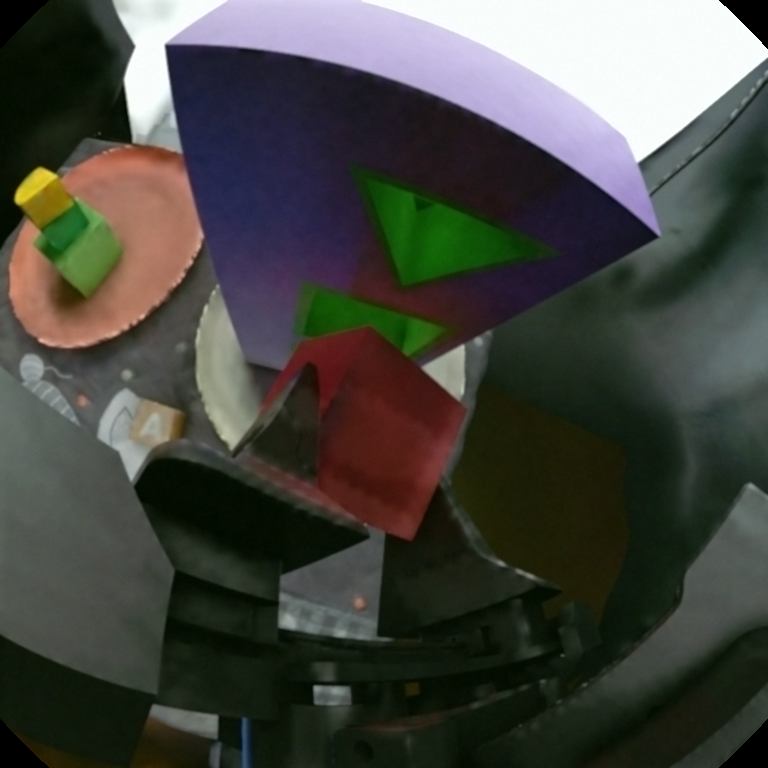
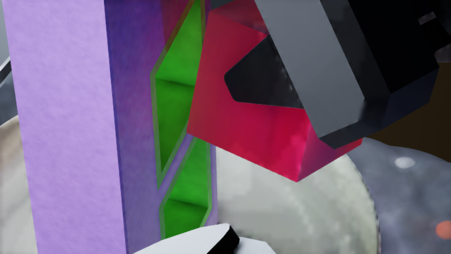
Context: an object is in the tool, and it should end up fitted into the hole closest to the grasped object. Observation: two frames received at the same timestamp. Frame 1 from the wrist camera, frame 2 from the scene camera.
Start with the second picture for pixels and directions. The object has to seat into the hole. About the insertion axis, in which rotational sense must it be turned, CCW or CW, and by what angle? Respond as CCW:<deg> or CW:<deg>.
CCW:22
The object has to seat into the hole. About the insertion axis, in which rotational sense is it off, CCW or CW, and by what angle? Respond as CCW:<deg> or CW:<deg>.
CW:22
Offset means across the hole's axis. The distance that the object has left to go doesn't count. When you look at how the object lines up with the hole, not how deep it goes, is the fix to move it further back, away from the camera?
Yes
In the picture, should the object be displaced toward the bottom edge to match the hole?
Yes
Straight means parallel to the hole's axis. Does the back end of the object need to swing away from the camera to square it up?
Yes
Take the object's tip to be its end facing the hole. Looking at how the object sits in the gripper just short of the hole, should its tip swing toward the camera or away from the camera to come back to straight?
Its tip should swing 12° toward the camera.
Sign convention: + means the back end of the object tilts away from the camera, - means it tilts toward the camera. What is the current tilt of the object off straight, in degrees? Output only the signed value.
-12
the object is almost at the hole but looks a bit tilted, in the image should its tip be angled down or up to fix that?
its tip should be angled down.
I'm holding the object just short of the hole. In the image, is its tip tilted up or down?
Up
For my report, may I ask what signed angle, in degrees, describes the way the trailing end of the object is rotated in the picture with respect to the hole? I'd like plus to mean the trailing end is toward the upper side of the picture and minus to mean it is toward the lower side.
-10°
